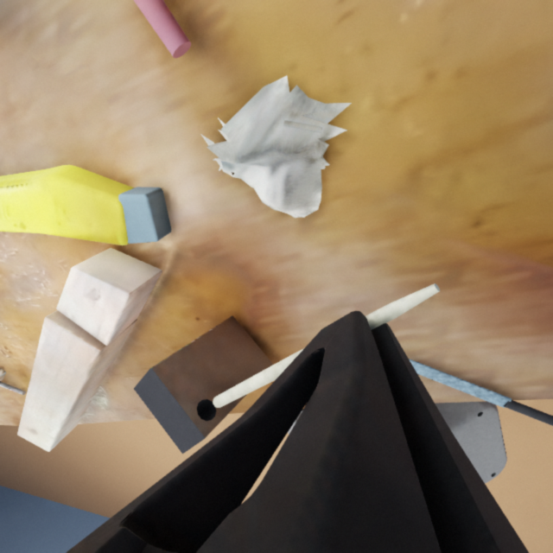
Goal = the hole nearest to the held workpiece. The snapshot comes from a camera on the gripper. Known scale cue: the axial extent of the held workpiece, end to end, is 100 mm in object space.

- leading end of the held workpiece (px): (217, 401)
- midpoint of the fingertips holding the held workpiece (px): (354, 326)
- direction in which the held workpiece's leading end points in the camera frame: [-0.61, 0.50, 0.62]
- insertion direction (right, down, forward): [-0.58, 0.60, 0.55]
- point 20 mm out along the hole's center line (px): (229, 391)
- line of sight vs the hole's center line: 33°
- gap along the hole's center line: 10 mm
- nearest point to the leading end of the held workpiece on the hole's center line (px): (217, 401)
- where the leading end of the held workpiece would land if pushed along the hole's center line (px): (207, 410)
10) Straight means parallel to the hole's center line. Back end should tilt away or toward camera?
away
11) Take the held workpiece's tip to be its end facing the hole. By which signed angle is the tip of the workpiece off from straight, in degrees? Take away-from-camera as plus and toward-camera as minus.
+3°
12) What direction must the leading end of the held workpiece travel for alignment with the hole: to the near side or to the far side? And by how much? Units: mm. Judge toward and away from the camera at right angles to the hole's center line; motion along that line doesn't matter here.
0 mm
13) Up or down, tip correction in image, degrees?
Down 6°
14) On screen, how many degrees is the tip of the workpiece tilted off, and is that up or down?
6°, up
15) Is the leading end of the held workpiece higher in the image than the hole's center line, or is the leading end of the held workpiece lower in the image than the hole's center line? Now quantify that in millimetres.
0 mm
